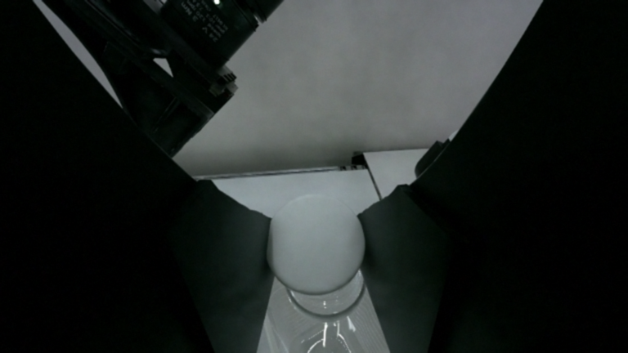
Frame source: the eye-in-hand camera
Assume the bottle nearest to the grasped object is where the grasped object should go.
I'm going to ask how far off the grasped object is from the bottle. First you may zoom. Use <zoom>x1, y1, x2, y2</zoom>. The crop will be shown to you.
<zoom>250, 160, 420, 330</zoom>
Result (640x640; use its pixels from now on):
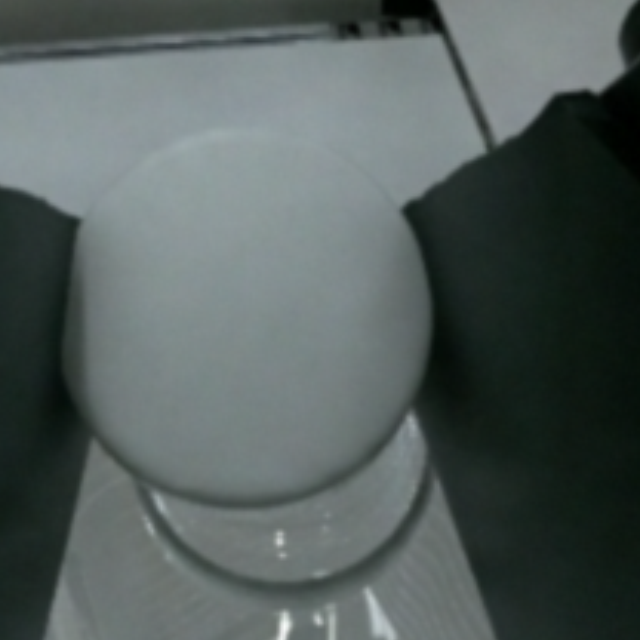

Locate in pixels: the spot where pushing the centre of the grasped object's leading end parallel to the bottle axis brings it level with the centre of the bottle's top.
(249, 372)

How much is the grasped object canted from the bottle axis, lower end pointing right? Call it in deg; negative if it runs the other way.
-1

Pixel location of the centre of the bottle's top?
(278, 370)

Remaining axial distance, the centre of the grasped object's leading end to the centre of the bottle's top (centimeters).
1.07 cm

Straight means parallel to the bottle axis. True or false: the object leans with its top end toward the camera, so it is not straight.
True

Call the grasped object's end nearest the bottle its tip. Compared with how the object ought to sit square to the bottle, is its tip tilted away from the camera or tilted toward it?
Away from the camera

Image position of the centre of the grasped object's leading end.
(244, 322)

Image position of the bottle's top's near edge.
(293, 526)
